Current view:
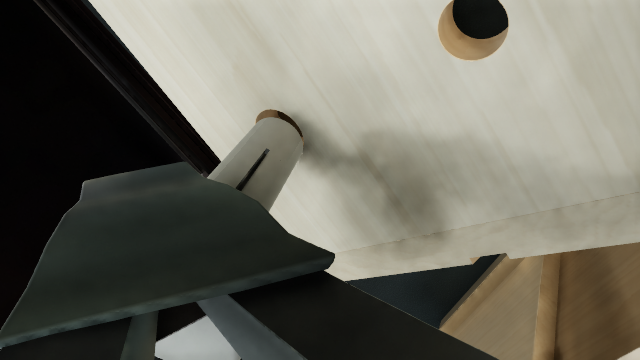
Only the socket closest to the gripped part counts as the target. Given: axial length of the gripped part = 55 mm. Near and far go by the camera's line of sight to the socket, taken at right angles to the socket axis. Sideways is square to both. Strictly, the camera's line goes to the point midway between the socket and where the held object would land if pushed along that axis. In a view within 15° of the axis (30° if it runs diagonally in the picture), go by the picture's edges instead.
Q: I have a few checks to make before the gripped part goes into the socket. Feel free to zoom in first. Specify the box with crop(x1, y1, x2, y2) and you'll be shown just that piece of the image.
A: crop(180, 50, 370, 240)
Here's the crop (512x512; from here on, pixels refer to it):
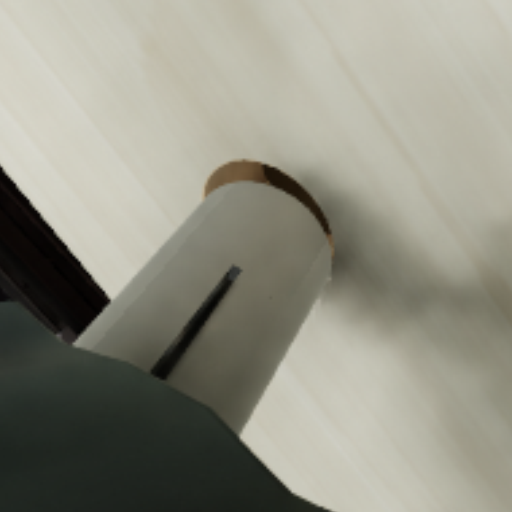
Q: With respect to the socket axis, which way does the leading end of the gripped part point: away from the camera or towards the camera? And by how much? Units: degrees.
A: 6° away
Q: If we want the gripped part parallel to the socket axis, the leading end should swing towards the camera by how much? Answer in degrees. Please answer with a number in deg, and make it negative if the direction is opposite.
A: 6
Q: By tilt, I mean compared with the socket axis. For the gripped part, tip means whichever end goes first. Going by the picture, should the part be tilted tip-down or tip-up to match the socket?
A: tip-down
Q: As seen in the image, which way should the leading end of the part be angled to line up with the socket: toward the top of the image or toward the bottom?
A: bottom
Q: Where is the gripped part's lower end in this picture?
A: (264, 243)
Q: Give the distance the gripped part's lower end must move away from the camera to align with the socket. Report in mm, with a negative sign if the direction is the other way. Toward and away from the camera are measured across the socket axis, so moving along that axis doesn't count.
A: 5.0
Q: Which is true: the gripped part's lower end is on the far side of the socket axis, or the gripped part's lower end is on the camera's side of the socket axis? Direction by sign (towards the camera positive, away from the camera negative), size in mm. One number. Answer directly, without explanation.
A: 5.0
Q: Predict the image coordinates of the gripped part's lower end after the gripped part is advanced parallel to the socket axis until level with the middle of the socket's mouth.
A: (297, 211)
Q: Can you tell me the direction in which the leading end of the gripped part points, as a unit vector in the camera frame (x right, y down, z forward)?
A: [0.32, -0.61, 0.72]
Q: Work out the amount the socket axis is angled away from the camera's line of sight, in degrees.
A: 47
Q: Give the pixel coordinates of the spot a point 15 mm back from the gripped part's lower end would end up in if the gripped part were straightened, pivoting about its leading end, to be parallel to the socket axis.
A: (177, 330)
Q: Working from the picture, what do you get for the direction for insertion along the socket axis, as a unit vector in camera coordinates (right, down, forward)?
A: [0.45, -0.58, 0.68]
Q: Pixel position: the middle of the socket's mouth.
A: (266, 228)
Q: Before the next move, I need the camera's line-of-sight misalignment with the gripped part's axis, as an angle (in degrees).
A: 42
